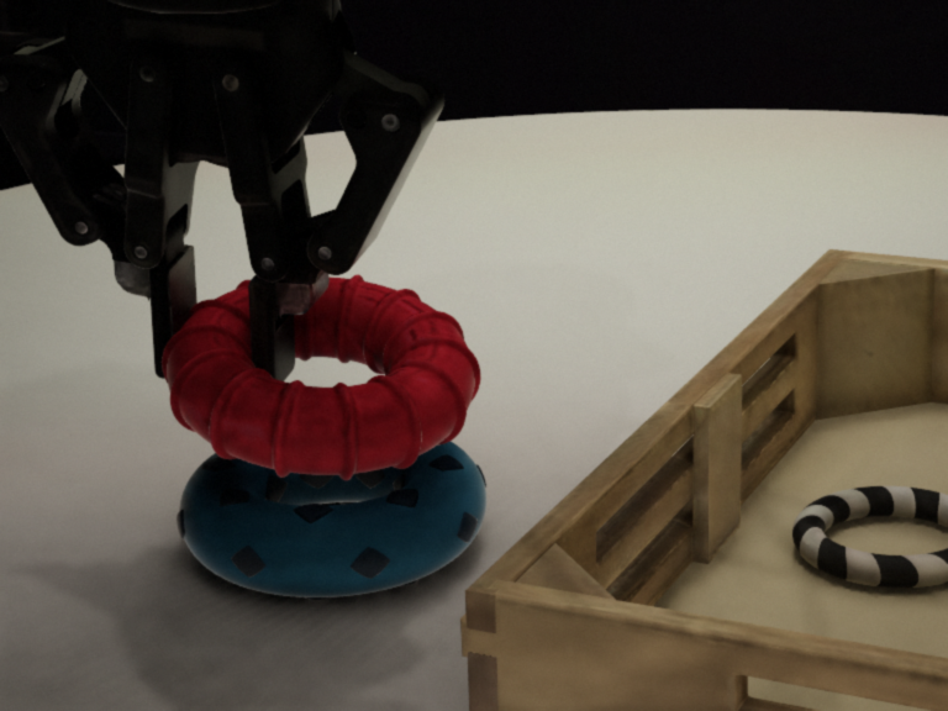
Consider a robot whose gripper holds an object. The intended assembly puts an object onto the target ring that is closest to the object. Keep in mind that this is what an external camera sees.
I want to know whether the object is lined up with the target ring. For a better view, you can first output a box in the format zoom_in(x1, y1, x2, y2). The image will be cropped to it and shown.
zoom_in(80, 220, 530, 670)
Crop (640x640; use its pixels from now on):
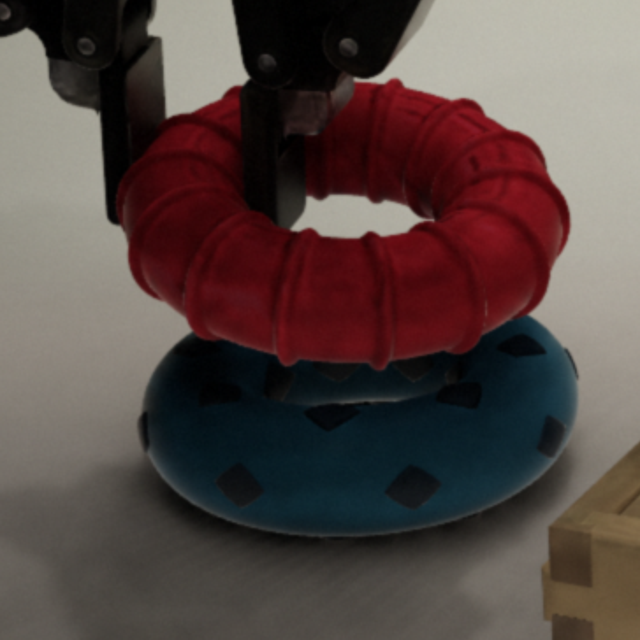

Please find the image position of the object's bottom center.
(341, 272)

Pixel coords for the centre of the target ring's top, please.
(357, 342)

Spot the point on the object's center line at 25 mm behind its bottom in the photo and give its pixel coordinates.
(345, 173)

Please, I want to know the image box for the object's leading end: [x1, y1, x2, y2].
[151, 180, 529, 374]

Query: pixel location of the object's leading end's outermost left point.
(150, 270)

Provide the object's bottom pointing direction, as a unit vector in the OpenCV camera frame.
[-0.07, 0.86, 0.50]

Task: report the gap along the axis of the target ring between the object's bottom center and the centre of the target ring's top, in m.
0.0179 m

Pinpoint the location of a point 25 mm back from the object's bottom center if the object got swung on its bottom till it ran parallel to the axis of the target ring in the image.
(333, 164)

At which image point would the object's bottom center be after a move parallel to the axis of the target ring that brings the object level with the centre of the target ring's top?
(346, 348)

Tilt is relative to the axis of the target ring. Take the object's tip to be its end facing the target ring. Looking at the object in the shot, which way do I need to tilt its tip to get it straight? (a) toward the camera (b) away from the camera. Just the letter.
a

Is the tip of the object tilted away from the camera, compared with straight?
Yes

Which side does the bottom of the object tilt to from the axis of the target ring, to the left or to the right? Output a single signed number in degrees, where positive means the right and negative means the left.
-5.5

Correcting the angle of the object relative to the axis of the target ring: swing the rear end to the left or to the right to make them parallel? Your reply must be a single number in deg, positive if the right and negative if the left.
-5.5

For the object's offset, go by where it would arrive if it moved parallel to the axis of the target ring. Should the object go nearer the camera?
No

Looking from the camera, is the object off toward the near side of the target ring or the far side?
Near side
